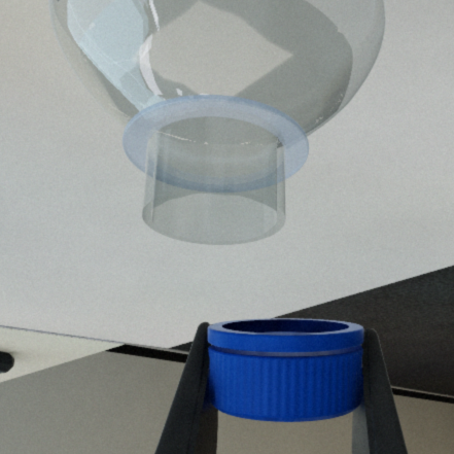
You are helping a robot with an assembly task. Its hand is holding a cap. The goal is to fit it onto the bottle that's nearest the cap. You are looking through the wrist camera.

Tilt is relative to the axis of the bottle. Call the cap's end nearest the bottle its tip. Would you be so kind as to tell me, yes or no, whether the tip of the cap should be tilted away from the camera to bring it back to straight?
Yes

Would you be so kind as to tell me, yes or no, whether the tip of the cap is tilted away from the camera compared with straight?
No

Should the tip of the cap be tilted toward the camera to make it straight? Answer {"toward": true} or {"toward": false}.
{"toward": false}

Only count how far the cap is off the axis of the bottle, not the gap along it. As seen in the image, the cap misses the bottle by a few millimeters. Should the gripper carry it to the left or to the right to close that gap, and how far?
To the left, 13 mm

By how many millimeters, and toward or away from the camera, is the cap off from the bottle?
22 mm away from the camera.
